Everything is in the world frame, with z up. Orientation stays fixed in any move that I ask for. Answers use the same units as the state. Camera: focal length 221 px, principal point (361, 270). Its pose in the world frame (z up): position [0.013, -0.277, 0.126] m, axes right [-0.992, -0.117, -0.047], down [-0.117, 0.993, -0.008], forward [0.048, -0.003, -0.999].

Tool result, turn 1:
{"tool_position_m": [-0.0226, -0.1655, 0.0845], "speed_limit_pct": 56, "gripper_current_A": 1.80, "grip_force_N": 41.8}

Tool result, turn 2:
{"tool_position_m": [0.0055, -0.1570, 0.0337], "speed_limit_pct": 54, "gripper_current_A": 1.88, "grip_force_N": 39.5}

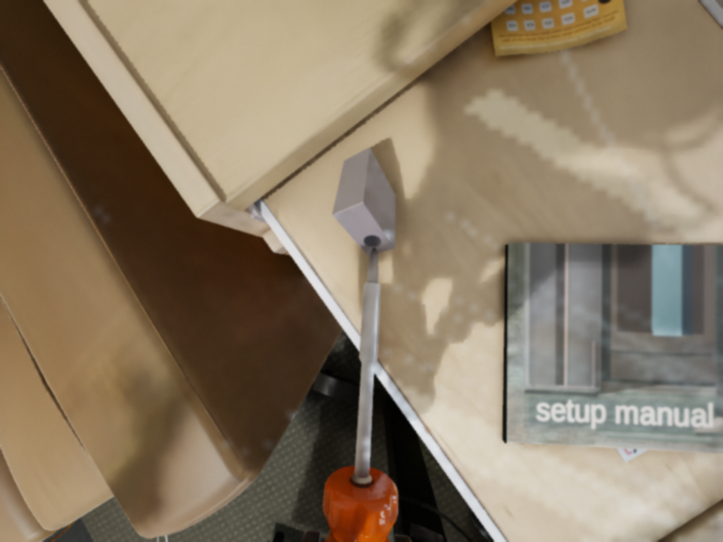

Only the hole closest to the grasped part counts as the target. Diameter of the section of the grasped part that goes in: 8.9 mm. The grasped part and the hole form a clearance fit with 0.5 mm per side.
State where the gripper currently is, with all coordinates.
[0.0055, -0.1570, 0.0337]
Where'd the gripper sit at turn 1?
[-0.0226, -0.1655, 0.0845]
